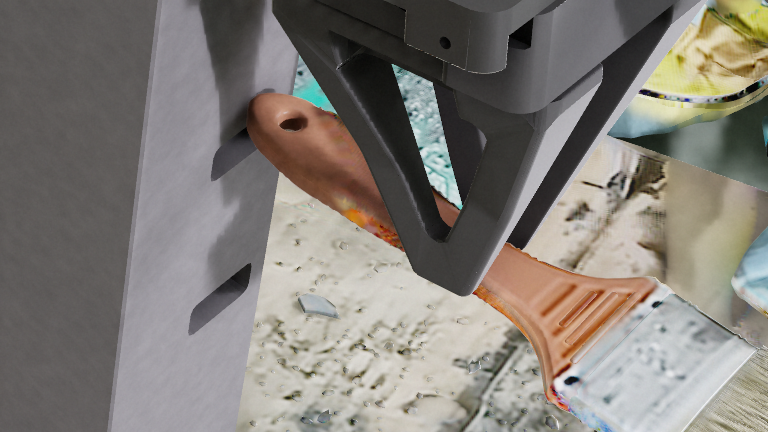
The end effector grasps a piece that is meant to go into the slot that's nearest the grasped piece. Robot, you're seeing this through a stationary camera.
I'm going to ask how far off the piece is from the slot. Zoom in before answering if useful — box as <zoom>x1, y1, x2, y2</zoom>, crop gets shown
<zoom>150, 0, 380, 230</zoom>
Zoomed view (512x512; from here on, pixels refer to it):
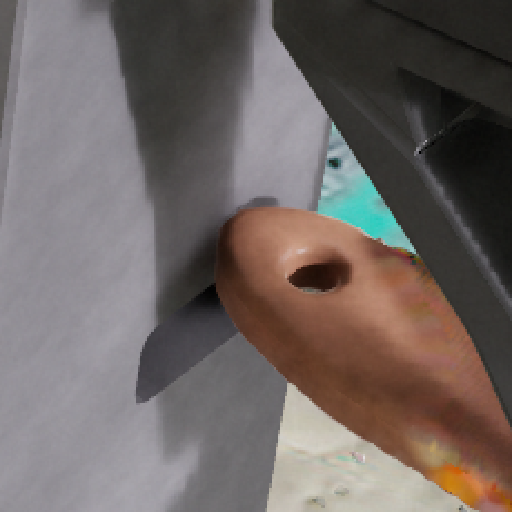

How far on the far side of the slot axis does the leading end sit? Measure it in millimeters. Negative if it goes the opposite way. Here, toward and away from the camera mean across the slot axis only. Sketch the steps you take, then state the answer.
Leading end at [226, 235], slot at [209, 320]
Gap along the axis ≈ 0.2 mm
Pushed straight in, it lands at [224, 234]
Its miss has a component of 34.2 px closer to the camera
Scale that way ≈ 3.99 px/mm
Offset = 34.2 / 3.99 = 8.6 mm
So: -8.6

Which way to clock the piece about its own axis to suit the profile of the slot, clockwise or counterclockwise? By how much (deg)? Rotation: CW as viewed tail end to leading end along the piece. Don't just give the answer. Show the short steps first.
Across its leading end, its midline runs from [204, 253] to [248, 216]
Matched to the slot, that would run from [204, 251] to [248, 219]
So it's rolled about 5° counterclockwise
So: 5° clockwise

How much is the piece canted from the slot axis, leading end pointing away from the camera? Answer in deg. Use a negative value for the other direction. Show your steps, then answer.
If it were straight, the piece would be seen about 66° from end-on
It's seen about 67° from end-on
Its tail end leans 67 - 66 = 1° farther from the camera, so its leading end points closer to the camera
So: -1

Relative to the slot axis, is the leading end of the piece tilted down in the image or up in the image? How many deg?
1° up

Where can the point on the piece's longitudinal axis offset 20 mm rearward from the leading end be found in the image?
[380, 336]

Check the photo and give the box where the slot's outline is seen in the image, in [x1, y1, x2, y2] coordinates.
[134, 237, 283, 403]

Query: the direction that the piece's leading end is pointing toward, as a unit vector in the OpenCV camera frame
[-0.79, -0.52, 0.33]

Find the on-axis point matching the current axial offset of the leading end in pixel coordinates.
[211, 321]

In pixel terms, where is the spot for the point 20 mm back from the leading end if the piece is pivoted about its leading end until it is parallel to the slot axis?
[381, 333]
